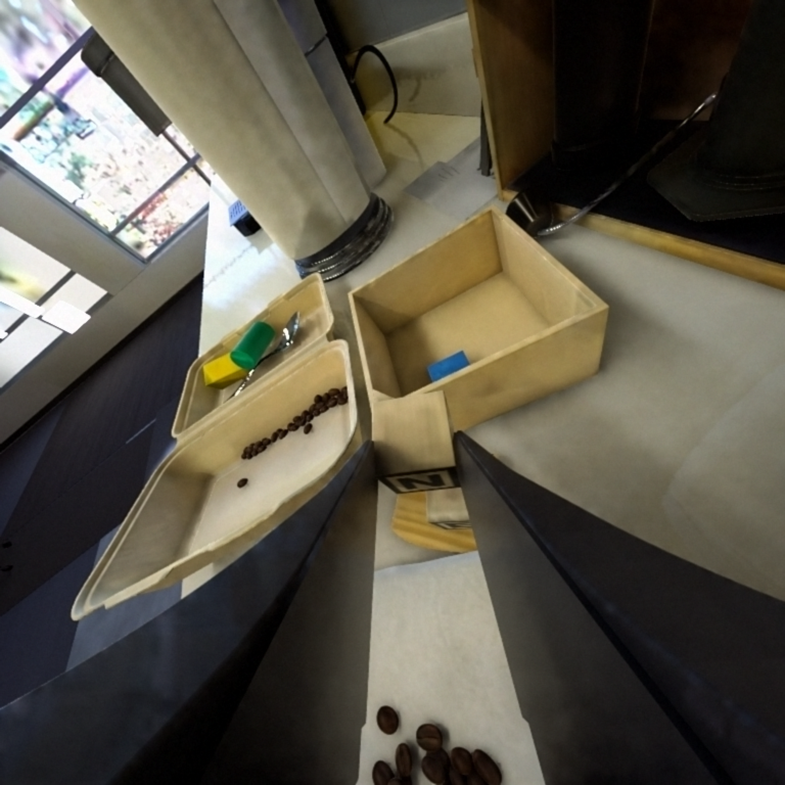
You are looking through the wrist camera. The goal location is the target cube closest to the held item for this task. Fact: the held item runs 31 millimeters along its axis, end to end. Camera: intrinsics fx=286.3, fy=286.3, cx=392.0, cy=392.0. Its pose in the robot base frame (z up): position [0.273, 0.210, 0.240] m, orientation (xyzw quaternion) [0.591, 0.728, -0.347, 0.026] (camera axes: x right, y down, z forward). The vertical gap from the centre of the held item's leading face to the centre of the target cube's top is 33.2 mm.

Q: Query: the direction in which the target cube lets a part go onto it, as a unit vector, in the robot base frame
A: [0.00, 0.00, -1.00]
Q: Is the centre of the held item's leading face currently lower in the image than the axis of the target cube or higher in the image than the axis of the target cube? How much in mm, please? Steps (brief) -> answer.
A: Leading end at [425, 457], target cube at [451, 491]
Gap along the axis ≈ 33.2 mm
Pushed straight on, it lands at [447, 476]
Its miss has a component of 15.3 px up in the image
Scale that way ≈ 1.93 px/mm
Offset = 15.3 / 1.93 = 7.9 mm
So: 7.9 mm higher
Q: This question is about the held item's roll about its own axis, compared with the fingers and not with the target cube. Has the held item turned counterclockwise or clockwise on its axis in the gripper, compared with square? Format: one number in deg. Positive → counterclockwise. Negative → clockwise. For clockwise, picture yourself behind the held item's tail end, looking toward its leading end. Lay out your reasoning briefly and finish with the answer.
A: Across its leading end, its midline runs from [394, 461] to [458, 453]
Square in the fingers, that would run from [394, 462] to [457, 452]
So it's rolled about 1° clockwise
So: -1
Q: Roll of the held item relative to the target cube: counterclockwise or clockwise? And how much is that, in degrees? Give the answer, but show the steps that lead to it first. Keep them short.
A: Across its leading end, its midline runs from [394, 461] to [458, 453]
Matched to the target cube, that would run from [394, 459] to [458, 455]
So it's rolled about 3° counterclockwise
So: 3° counterclockwise
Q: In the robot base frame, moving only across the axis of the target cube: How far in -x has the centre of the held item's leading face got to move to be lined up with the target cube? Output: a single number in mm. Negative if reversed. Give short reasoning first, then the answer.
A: Move right ≈ 1.1 mm, along [-0.34, 0.94, 0.00]
Move down in the image ≈ 7.9 mm, along [0.94, 0.34, 0.00]
x: 1.1 × -0.34 + 7.9 × 0.94 = 7.1 mm
So: -7.1
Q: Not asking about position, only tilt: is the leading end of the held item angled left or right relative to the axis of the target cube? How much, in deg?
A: 11° left
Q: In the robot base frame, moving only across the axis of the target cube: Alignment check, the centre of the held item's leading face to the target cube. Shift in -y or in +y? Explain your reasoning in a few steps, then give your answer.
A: Move right ≈ 1.1 mm, along [-0.34, 0.94, 0.00]
Move down in the image ≈ 7.9 mm, along [0.94, 0.34, 0.00]
y: 1.1 × 0.94 + 7.9 × 0.34 = 3.7 mm
So: +y
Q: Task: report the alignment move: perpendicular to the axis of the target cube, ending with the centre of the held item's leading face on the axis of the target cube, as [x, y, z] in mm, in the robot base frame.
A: [7.1, 3.7, 0.0]
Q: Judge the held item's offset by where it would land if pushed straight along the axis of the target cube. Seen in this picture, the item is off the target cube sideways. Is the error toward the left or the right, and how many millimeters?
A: Toward the left, 1.1 mm
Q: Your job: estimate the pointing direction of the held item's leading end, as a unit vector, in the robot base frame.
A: [0.05, -0.18, -0.98]
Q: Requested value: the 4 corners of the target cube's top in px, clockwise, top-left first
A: [424, 466], [476, 460], [484, 520], [426, 522]
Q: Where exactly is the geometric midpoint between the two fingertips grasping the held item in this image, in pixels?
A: [410, 442]
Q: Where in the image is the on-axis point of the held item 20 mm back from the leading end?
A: [416, 441]
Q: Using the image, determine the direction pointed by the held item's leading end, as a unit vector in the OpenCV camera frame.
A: [0.27, 0.50, 0.82]
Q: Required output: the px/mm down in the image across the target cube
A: 2.0
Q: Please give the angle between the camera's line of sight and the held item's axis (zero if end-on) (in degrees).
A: 20
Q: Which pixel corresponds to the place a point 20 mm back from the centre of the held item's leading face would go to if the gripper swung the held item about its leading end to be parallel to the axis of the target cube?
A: [407, 442]
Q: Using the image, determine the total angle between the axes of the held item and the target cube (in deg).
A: 11
